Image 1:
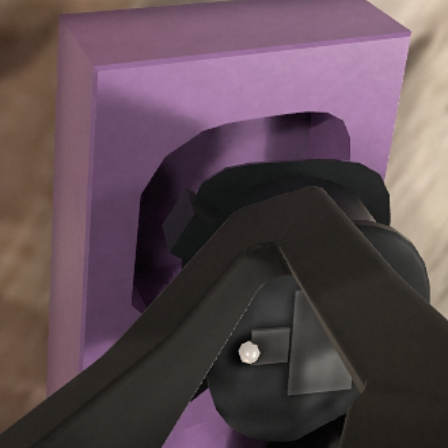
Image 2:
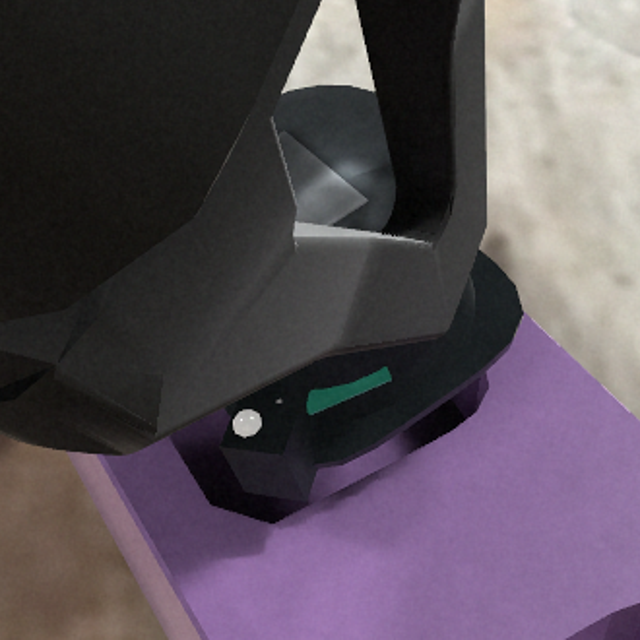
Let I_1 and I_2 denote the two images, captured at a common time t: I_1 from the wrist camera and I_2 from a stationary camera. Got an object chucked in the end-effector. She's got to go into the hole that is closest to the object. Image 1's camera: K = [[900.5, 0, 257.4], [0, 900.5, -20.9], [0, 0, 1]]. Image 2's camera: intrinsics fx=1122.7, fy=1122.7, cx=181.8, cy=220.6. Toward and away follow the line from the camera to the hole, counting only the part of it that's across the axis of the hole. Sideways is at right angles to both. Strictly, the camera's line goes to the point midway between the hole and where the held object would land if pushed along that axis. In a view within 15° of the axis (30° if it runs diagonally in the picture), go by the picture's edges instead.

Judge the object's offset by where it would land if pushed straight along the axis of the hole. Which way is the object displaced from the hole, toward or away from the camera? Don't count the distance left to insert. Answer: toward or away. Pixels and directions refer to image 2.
toward
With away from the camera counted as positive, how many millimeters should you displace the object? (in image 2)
2.3 mm
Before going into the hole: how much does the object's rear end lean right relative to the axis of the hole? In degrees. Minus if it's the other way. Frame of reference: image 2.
-16
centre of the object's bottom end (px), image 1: (274, 261)
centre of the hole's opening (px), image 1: (246, 215)
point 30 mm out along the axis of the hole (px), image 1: (338, 338)
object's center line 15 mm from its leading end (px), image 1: (299, 315)
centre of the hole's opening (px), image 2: (298, 356)
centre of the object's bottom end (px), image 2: (328, 327)
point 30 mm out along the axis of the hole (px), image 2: (295, 169)
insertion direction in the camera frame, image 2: [0.08, 0.73, 0.68]
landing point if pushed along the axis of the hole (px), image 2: (327, 371)
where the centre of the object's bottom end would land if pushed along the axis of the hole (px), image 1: (253, 232)
